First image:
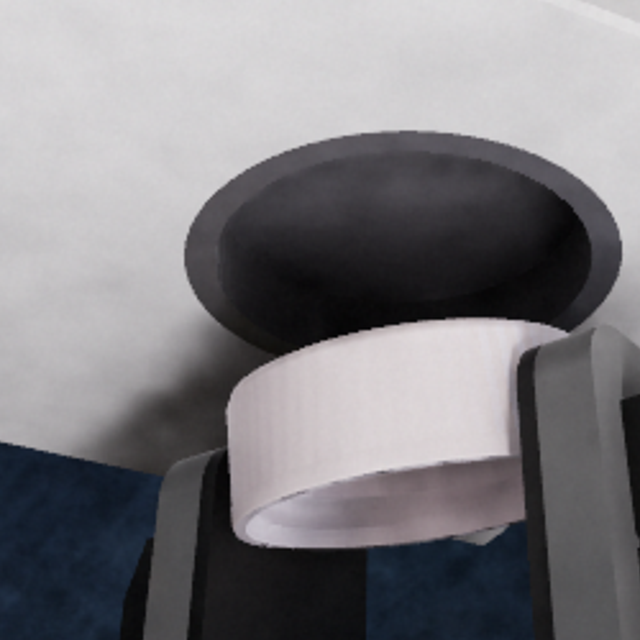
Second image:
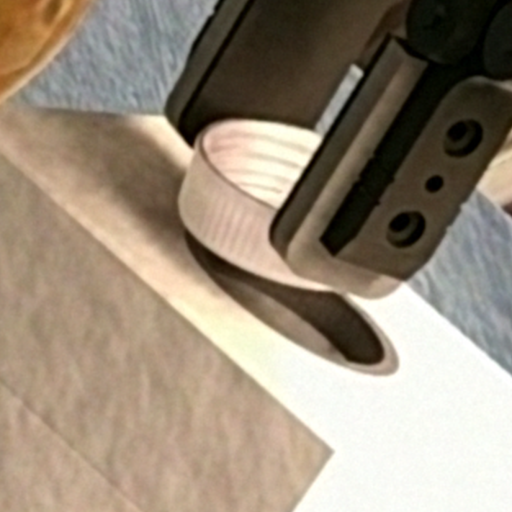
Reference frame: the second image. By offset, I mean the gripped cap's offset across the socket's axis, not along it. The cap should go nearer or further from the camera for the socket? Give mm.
Further, 1 mm.
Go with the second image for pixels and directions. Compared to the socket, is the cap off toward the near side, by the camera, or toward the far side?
Toward the near side, 1 mm.
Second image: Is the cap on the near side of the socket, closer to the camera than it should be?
Yes
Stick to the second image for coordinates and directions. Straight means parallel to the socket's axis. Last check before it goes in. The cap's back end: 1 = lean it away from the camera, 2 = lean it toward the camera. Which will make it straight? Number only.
1
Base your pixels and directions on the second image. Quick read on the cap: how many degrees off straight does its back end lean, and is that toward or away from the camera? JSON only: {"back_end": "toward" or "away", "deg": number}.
{"back_end": "toward", "deg": 8}
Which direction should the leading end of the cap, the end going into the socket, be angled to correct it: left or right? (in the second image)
left
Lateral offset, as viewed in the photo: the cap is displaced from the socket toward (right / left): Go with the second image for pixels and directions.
Left
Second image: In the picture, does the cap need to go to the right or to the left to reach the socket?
It needs to go to the right.
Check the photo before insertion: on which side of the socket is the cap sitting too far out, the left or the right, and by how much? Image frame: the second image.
The left, 7 mm
